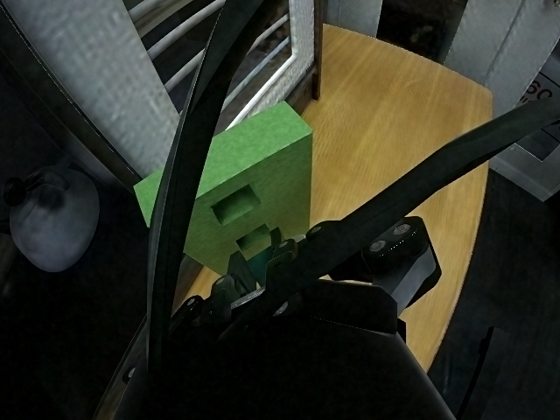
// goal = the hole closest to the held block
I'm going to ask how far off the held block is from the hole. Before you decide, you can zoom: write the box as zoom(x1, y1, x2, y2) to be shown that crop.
zoom(210, 190, 310, 290)
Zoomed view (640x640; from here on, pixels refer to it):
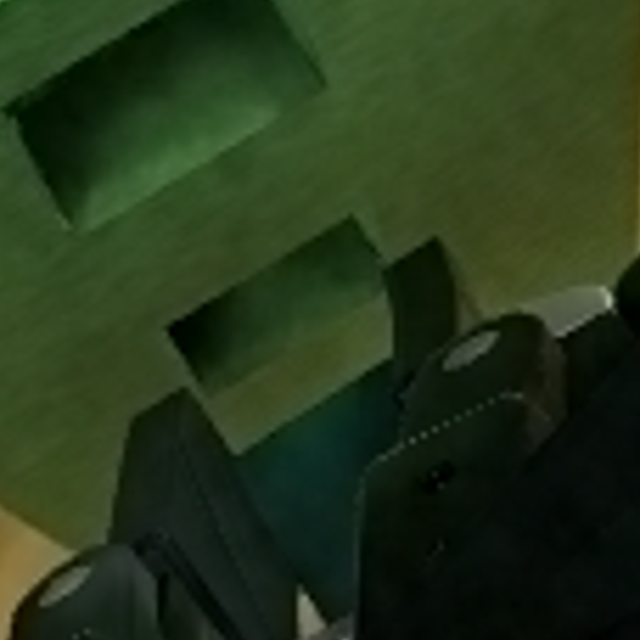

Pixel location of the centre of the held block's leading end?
[351, 419]

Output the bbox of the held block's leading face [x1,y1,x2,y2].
[225, 327, 464, 500]

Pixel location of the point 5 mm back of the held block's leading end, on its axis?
[375, 457]

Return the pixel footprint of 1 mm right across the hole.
8.6

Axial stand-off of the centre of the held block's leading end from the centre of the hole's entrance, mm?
18.4 mm

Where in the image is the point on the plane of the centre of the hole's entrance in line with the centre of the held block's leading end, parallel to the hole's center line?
[268, 285]

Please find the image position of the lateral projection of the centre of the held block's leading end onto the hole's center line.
[363, 437]

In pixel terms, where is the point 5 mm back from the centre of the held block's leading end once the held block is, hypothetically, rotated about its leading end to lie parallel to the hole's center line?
[375, 457]

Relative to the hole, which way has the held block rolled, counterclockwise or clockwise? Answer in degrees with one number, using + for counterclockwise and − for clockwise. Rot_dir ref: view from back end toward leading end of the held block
+4

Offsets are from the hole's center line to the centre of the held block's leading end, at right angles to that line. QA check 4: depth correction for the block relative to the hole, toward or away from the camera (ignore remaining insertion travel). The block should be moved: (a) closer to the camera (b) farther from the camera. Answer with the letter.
b

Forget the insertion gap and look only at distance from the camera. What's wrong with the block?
Too close to the camera.
